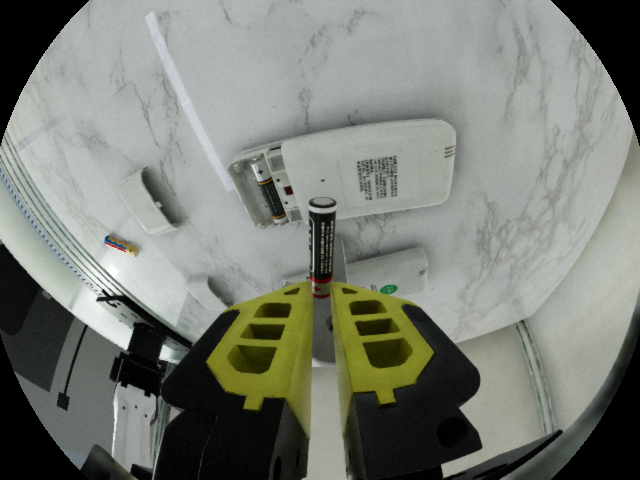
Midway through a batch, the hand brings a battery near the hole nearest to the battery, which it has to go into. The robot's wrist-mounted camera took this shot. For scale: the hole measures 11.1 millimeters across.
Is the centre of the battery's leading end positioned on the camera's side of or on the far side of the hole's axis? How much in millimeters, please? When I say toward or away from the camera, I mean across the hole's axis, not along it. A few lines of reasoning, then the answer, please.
Leading end at (320, 293), hole at (335, 322)
Gap along the axis ≈ 28.2 mm
Pushed straight in, it lands at (331, 318)
Its miss has a component of 5.0 px away from the camera
Scale that way ≈ 1.58 px/mm
Offset = 5.0 / 1.58 = 3.2 mm
Answer: 3.2 mm to the far side
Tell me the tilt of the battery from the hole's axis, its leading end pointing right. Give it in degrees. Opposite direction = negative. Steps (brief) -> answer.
Leading end at (320, 293)
30 mm back along its center line: (322, 236)
If it were straight, that would be at (303, 250)
The difference has a component of 22.5 px right
At about 2.67 px/mm, that's 22.5 / 2.67 = 8.4 mm
Its back end leans asin(8.4 / 30) = 16° that way, so its leading end points left
Answer: -16
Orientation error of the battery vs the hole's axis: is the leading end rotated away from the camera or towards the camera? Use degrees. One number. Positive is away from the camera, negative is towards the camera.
-11
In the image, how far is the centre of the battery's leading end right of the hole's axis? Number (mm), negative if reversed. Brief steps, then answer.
Leading end at (320, 293), hole at (335, 322)
Gap along the axis ≈ 28.2 mm
Pushed straight in, it lands at (331, 318)
Its miss has a component of 2.6 px left
Scale that way ≈ 1.8 px/mm
Offset = 2.6 / 1.8 = 1.4 mm
Answer: -1.4
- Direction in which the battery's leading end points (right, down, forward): [-0.01, 0.87, 0.50]
